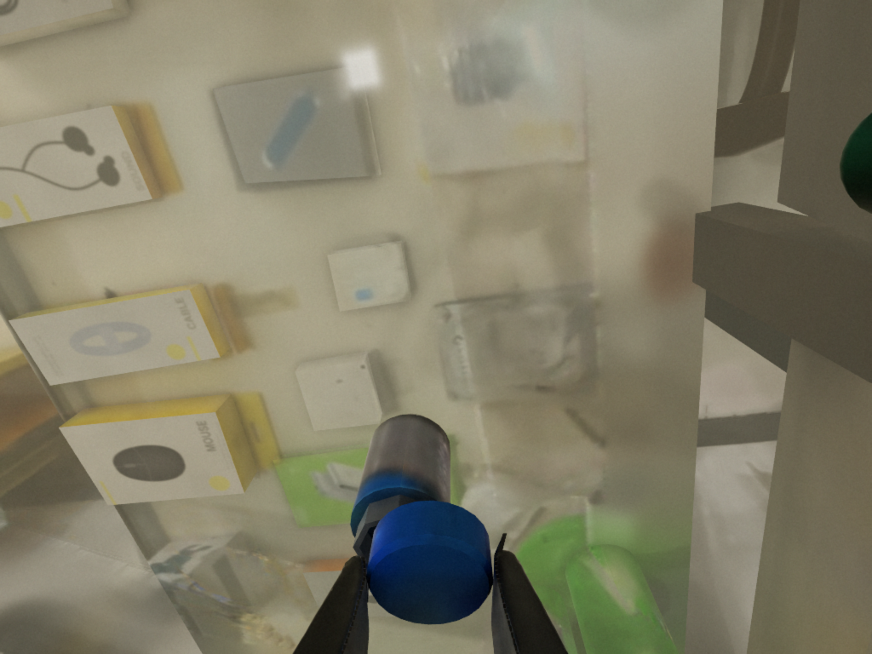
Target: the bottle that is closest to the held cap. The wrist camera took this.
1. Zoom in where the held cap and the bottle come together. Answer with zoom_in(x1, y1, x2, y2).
zoom_in(290, 370, 530, 610)
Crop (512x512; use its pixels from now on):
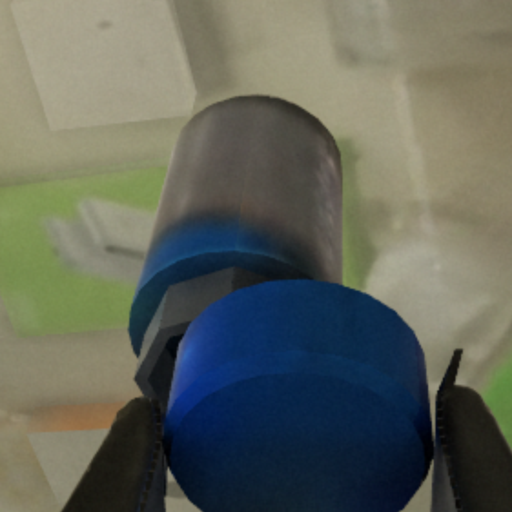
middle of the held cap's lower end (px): [300, 372]
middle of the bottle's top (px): [228, 384]
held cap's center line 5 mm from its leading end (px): [299, 416]
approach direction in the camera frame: [0.03, -0.39, 0.92]
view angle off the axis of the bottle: 50°
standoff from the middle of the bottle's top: 0.003 m
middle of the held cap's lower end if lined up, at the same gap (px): [225, 408]
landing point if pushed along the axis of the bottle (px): [301, 348]
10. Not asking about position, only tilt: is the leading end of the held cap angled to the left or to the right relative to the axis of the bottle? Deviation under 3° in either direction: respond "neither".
neither
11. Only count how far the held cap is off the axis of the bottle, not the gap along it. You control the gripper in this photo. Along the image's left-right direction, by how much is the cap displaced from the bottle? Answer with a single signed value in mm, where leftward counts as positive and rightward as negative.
-8 mm
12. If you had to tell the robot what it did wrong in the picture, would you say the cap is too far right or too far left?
I'd say it's too far right.
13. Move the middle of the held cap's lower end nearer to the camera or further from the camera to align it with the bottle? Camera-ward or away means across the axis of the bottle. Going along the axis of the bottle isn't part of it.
further
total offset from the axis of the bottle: 0.010 m
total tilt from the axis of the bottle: 1°
